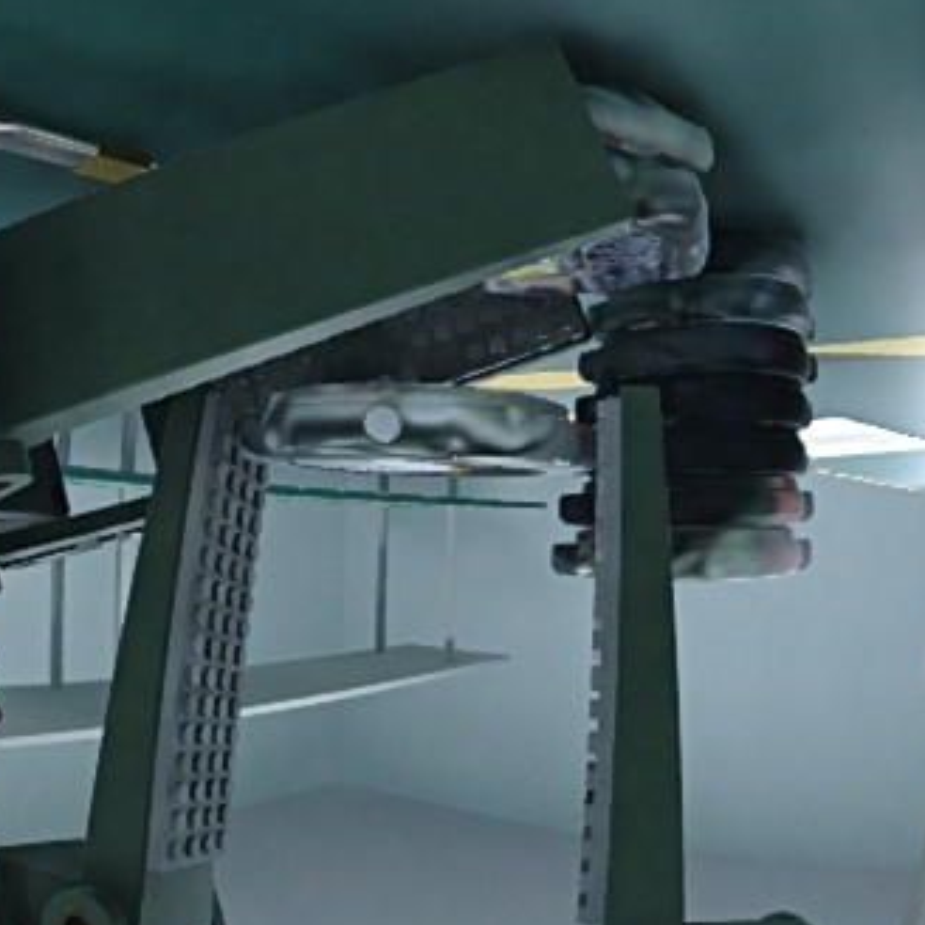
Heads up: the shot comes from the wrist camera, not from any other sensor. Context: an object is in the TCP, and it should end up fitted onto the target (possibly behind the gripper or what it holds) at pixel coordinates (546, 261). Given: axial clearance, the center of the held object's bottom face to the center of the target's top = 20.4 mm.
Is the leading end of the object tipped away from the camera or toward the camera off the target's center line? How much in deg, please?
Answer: 0°

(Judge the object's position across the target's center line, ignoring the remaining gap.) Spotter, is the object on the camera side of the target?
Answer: No

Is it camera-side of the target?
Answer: No.
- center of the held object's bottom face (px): (419, 403)
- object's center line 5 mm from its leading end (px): (418, 438)
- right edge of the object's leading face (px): (568, 407)
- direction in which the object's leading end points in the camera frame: [0.03, -0.98, 0.21]
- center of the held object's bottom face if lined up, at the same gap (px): (546, 402)
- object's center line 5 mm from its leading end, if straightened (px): (418, 438)
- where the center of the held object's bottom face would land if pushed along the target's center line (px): (423, 267)
